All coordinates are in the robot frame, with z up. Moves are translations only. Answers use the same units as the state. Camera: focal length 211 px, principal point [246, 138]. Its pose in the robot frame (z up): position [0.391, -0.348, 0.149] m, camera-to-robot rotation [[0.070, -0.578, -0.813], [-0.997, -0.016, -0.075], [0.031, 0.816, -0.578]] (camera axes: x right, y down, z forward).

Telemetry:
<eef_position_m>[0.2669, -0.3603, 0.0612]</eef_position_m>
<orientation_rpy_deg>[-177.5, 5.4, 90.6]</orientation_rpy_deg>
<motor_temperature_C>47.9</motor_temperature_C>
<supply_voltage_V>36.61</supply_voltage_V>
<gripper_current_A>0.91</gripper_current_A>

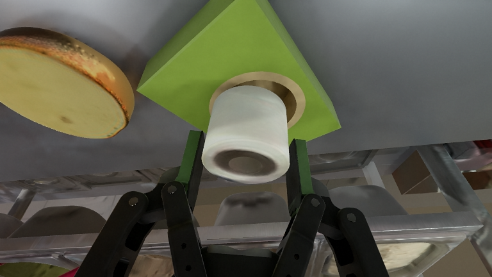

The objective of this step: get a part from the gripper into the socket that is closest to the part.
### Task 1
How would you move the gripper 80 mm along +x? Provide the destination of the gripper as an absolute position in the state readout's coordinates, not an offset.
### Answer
[0.3469, -0.3603, 0.0612]

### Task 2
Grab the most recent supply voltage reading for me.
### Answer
36.61 V
